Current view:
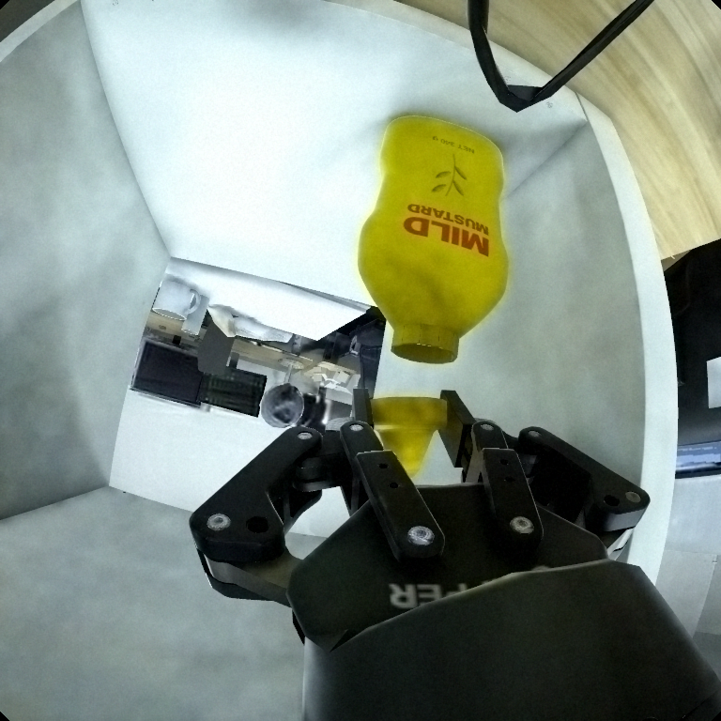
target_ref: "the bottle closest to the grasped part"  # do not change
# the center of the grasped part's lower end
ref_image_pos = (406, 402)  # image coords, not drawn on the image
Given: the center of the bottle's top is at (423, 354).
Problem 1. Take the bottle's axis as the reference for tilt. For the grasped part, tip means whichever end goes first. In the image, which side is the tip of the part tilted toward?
Left
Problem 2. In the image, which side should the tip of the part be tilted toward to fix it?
Right
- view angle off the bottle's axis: 73.2°
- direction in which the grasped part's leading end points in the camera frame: [0.02, -0.97, 0.26]
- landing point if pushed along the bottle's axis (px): (413, 354)
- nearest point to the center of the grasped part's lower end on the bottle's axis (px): (416, 403)
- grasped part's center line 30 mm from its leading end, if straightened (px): (395, 465)
